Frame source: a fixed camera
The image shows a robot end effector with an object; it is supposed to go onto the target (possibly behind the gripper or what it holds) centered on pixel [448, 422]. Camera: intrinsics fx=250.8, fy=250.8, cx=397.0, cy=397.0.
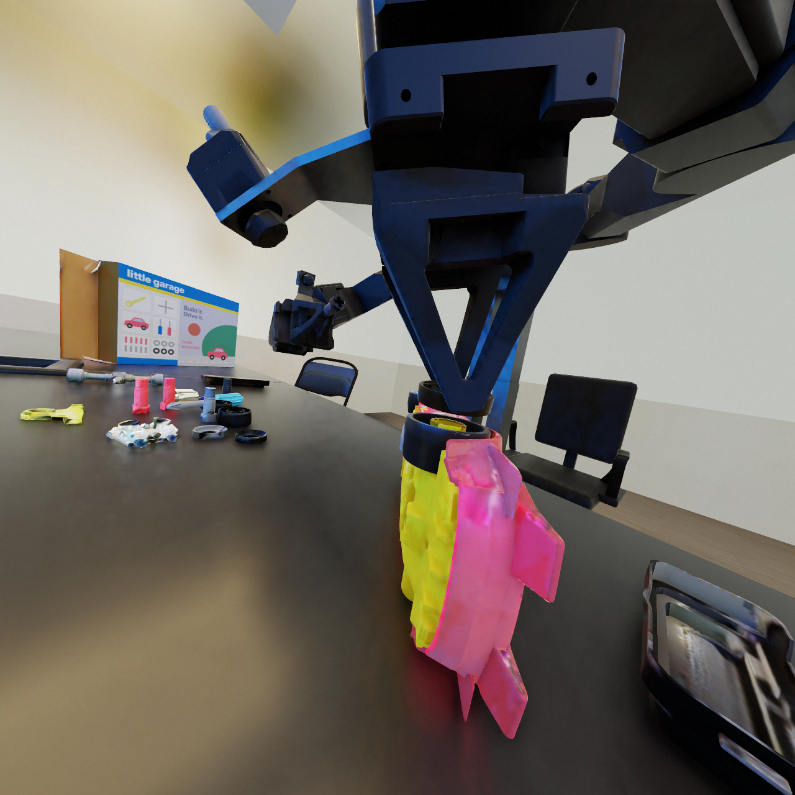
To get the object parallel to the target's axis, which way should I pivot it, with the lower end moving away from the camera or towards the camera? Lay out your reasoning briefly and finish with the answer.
If it were straight, the object would be seen about 84° from end-on
It's seen about 76° from end-on
Its rear end leans 84 - 76 = 8° towards the camera, so its lower end points away from the camera
Answer: Towards
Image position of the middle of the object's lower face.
(452, 404)
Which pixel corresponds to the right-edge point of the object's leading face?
(490, 411)
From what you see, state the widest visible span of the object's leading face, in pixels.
75 px
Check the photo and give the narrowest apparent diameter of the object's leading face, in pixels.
17 px
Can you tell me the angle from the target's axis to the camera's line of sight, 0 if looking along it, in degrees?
79 deg
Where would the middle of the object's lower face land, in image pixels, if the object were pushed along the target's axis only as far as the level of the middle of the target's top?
(448, 424)
